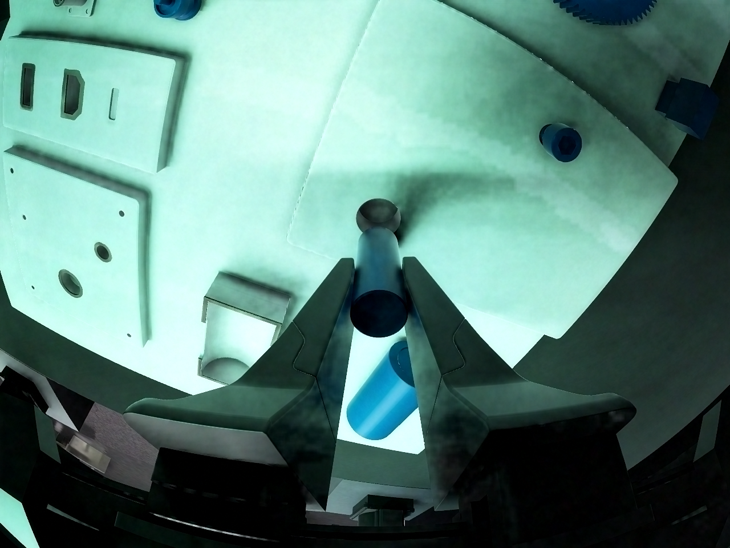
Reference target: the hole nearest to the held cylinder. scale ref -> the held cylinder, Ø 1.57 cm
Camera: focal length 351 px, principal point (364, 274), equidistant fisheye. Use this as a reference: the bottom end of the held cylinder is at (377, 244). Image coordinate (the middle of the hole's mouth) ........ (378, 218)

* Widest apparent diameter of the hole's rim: 44 px
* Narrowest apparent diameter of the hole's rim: 39 px
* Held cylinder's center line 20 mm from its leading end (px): (378, 267)
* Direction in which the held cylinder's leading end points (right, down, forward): [0.03, -0.46, 0.89]
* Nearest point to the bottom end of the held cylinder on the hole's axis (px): (378, 220)
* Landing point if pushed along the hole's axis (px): (377, 242)
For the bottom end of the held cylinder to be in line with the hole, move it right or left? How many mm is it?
0.3 mm right
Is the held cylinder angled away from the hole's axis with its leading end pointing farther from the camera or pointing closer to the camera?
Farther
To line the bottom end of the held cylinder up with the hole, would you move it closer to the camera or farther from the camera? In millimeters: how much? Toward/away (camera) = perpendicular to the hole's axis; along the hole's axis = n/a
10.5 mm closer
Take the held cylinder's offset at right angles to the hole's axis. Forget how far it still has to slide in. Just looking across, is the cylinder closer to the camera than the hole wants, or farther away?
farther away
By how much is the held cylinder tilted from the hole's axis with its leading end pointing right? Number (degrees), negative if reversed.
0
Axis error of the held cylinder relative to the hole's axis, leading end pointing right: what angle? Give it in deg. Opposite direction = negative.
0
